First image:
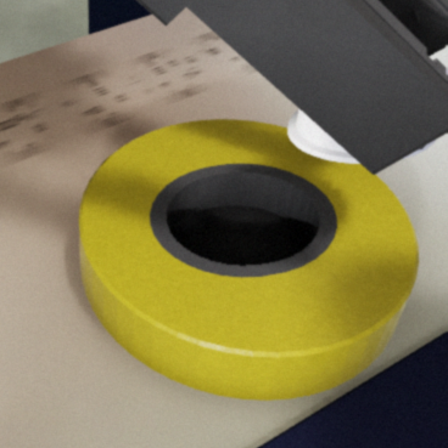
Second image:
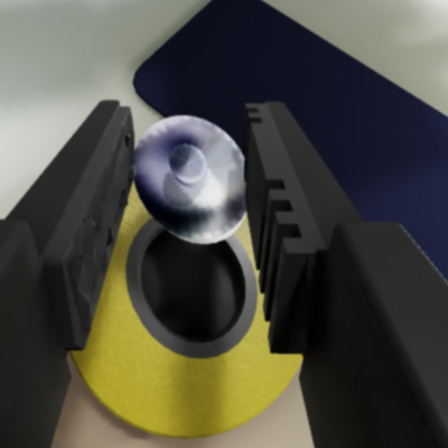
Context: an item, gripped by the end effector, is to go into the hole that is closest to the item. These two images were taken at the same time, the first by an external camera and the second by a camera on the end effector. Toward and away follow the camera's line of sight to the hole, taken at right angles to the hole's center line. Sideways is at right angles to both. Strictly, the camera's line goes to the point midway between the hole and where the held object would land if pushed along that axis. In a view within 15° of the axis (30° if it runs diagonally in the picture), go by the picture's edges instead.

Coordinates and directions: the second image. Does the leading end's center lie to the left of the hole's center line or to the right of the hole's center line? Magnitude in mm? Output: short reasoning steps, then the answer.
Leading end at x=194, y=185, hole at x=191, y=277
Gap along the axis ≈ 25.7 mm
Pushed straight in, it lands at x=189, y=211
Its miss has a component of 3.5 px left
Scale that way ≈ 3.76 px/mm
Offset = 3.5 / 3.76 = 0.9 mm
Answer: left, 0.9 mm
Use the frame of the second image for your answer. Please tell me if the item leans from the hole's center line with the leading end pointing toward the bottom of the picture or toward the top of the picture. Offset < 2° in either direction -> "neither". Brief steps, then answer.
Leading end at x=194, y=185
10 mm back along its center line: x=193, y=176
If it were straight, that would be at x=198, y=170
The difference has a component of 6.0 px toward the bottom of the picture
At about 5.17 px/mm, that's 6.0 / 5.17 = 1.2 mm
Its rear end leans asin(1.2 / 10) = 7° that way, so its leading end points toward the top of the picture
Answer: up
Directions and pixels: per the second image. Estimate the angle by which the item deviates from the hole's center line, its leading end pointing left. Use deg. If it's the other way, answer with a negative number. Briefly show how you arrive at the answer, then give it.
Leading end at x=194, y=185
10 mm back along its center line: x=193, y=176
If it were straight, that would be at x=198, y=170
The difference has a component of 4.6 px left
At about 5.38 px/mm, that's 4.6 / 5.38 = 0.9 mm
Its rear end leans asin(0.9 / 10) = 5° that way, so its leading end points right
Answer: -5
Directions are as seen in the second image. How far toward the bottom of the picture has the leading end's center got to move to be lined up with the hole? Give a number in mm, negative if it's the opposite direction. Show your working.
Leading end at x=194, y=185, hole at x=191, y=277
Gap along the axis ≈ 25.7 mm
Pushed straight in, it lands at x=189, y=211
Its miss has a component of 65.9 px toward the top of the picture
Scale that way ≈ 3.92 px/mm
Offset = 65.9 / 3.92 = 16.8 mm
Answer: 16.8
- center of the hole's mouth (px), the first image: x=242, y=215
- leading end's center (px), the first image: x=361, y=128
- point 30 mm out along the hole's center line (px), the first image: x=263, y=91
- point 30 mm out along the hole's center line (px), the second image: x=200, y=269
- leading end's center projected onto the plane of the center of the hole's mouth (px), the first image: x=331, y=234
